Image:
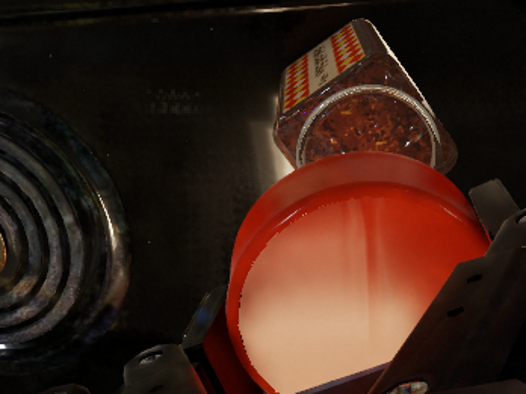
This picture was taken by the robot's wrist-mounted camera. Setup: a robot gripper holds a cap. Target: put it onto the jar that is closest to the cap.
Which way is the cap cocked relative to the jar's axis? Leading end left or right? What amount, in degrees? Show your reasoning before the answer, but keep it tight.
Leading end at [359, 270]
20 mm back along its center line: [367, 312]
If it were straight, that would be at [366, 312]
The difference has a component of 0.8 px right
At about 5.07 px/mm, that's 0.8 / 5.07 = 0.2 mm
Its rear end leans asin(0.2 / 20) = 1° that way, so its leading end points left
Answer: Left, 1 deg
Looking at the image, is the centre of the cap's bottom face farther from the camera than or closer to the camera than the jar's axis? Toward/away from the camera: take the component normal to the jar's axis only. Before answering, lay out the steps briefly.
Leading end at [359, 270], jar at [373, 173]
Gap along the axis ≈ 103.8 mm
Pushed straight on, it lands at [339, 141]
Its miss has a component of 38.4 px closer to the camera
Scale that way ≈ 2.74 px/mm
Offset = 38.4 / 2.74 = 14.0 mm
Answer: Closer
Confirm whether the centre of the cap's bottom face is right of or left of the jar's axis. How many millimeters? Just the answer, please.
Left, 9.2 mm
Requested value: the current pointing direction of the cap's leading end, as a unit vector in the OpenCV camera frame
[-0.01, -0.11, 0.99]
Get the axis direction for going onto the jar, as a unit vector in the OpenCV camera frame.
[0.00, -0.11, 0.99]
